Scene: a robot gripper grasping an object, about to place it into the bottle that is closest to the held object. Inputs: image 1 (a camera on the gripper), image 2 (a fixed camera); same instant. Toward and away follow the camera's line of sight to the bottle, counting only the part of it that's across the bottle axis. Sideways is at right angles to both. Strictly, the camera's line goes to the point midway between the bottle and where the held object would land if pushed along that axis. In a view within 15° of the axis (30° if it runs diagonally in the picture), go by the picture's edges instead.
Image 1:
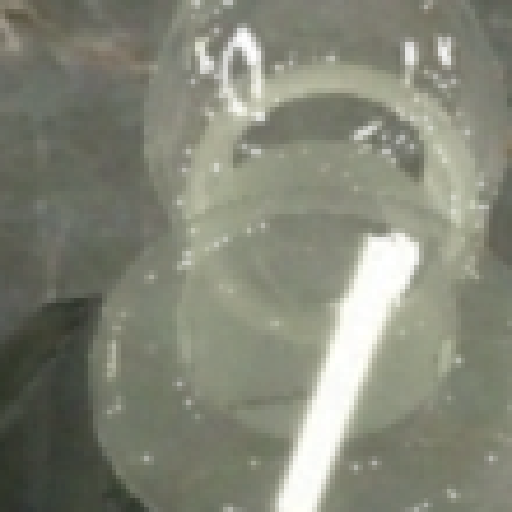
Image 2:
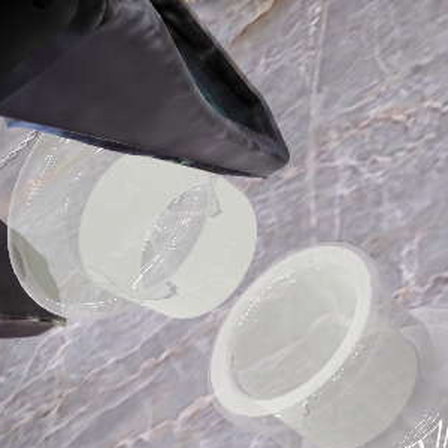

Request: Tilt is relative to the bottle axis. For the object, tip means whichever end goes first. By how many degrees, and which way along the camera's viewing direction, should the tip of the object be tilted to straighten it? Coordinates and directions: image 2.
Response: 13° toward the camera
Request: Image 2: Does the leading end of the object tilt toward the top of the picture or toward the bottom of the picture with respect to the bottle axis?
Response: up
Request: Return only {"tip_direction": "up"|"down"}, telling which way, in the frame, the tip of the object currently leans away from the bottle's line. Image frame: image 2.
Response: {"tip_direction": "up"}
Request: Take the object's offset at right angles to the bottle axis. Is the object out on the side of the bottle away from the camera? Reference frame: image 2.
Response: Yes
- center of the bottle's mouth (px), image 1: (332, 206)
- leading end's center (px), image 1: (316, 242)
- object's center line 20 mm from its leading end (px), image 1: (317, 373)
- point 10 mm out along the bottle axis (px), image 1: (333, 236)
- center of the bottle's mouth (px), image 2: (289, 329)
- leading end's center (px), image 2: (197, 250)
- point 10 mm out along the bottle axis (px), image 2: (250, 295)
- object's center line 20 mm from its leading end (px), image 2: (117, 202)
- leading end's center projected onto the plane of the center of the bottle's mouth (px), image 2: (279, 321)
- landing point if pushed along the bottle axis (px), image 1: (315, 179)
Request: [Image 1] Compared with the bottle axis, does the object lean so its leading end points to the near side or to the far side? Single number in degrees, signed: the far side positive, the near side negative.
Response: -15
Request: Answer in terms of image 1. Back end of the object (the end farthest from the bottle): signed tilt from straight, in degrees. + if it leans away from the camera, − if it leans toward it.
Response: 15°
